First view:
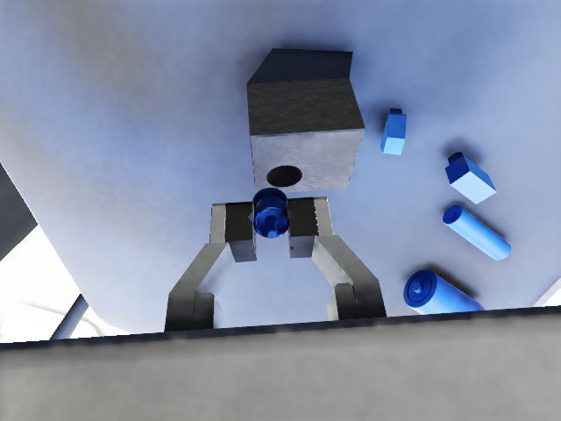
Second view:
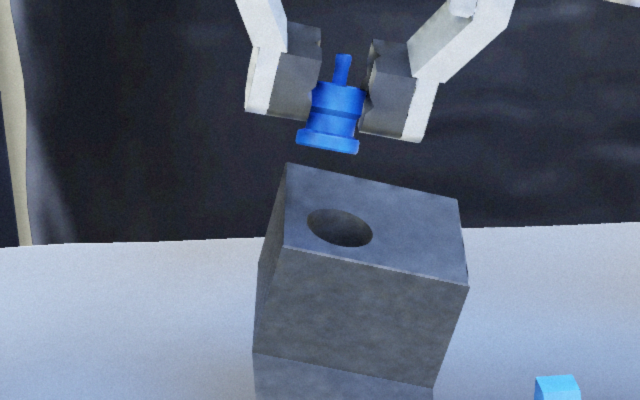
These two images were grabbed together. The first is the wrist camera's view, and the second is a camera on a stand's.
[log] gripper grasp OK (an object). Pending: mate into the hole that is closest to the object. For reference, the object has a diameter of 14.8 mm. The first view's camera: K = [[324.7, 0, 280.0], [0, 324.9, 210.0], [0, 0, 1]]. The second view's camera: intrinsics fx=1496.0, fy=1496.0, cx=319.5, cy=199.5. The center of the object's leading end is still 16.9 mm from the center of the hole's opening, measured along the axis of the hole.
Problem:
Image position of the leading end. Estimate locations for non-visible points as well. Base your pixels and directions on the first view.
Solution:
[270, 203]
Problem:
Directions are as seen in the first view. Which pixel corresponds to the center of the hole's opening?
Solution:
[284, 176]
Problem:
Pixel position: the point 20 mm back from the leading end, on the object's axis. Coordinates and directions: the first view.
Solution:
[271, 230]
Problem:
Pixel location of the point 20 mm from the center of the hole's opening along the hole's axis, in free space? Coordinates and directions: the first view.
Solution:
[289, 214]
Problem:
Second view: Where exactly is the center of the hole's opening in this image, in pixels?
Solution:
[339, 227]
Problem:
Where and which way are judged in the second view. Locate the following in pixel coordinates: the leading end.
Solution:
[326, 149]
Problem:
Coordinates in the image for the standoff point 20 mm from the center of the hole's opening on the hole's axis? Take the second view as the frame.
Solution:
[361, 156]
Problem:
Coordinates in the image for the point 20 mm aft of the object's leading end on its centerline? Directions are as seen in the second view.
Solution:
[341, 64]
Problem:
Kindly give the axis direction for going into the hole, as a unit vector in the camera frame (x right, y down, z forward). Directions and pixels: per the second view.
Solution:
[-0.24, 0.83, 0.50]
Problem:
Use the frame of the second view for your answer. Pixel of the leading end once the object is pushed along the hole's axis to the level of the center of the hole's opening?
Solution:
[308, 209]
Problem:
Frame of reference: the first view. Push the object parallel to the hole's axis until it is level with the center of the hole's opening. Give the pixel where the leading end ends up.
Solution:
[267, 170]
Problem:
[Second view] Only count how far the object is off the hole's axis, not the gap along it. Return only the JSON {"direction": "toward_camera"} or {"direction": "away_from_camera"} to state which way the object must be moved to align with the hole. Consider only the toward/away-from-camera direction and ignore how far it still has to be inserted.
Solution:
{"direction": "toward_camera"}
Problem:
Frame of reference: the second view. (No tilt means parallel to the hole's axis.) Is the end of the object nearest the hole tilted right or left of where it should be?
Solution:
right
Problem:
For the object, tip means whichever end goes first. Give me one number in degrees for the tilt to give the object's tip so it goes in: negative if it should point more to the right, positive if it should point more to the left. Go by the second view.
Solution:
+6°
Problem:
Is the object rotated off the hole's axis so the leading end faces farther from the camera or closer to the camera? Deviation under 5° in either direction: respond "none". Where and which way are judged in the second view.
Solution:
closer
